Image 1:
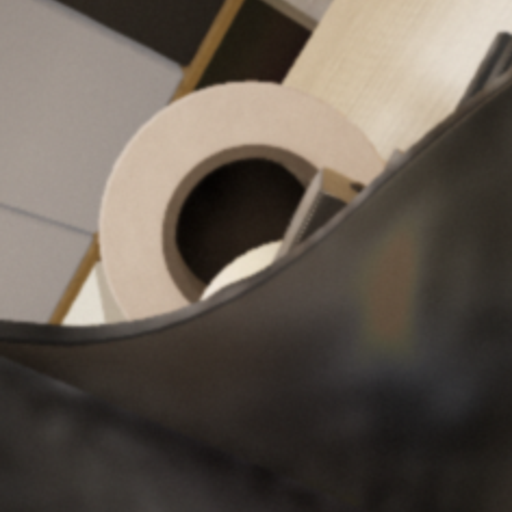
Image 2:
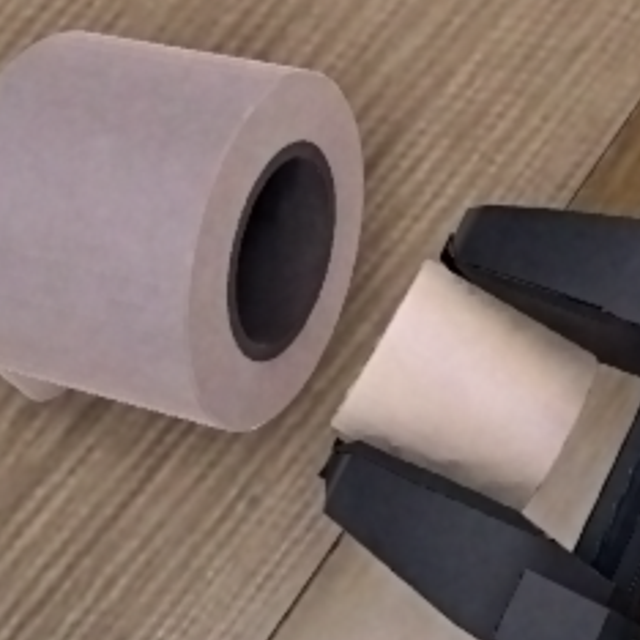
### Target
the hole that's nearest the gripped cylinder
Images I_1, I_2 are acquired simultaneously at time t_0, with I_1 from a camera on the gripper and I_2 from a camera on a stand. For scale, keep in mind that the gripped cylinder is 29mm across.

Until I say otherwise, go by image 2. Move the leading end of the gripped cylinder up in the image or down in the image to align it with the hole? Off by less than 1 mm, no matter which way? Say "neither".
up
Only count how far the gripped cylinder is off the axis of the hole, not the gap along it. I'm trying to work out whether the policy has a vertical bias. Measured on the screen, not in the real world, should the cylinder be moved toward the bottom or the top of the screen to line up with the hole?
Top
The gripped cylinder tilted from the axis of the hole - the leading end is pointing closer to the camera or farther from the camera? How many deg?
closer, 22.0 degrees
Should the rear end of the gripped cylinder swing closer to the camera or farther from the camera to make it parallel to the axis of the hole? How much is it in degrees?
closer, 22.0 degrees
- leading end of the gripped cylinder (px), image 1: (272, 314)
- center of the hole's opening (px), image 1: (256, 239)
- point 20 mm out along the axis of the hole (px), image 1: (272, 256)
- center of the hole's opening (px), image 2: (285, 250)
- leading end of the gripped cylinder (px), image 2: (378, 339)
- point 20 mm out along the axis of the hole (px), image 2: (401, 276)
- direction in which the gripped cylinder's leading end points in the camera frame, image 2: [-0.86, -0.50, 0.03]
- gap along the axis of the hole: 17.8 mm
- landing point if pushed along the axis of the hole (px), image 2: (275, 315)
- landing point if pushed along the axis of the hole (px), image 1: (258, 291)
